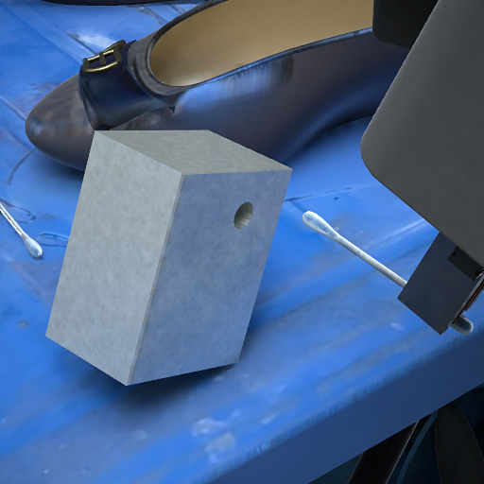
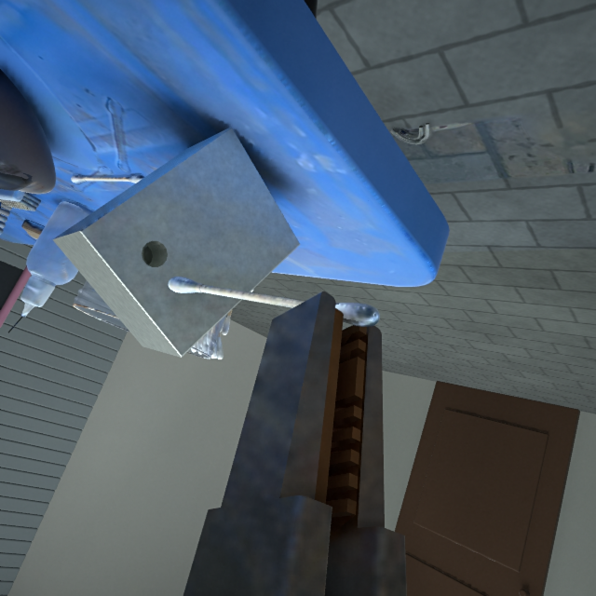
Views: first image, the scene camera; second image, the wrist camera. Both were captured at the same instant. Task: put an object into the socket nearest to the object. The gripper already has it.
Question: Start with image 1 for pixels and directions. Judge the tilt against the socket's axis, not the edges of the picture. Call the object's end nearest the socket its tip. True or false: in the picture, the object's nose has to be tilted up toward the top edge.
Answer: False
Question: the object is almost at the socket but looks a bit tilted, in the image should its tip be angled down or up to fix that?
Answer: its tip should be angled down.
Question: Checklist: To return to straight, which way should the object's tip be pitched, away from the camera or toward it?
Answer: The tip should be pitched 8° toward the camera.
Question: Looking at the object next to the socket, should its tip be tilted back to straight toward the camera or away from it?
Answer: Its tip should be tilted back toward the camera.
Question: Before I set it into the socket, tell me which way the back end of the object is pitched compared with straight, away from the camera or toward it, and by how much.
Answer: Toward the camera by 8°
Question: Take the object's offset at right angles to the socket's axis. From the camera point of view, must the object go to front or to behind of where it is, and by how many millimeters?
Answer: To behind, 7.5 mm
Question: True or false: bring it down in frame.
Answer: True
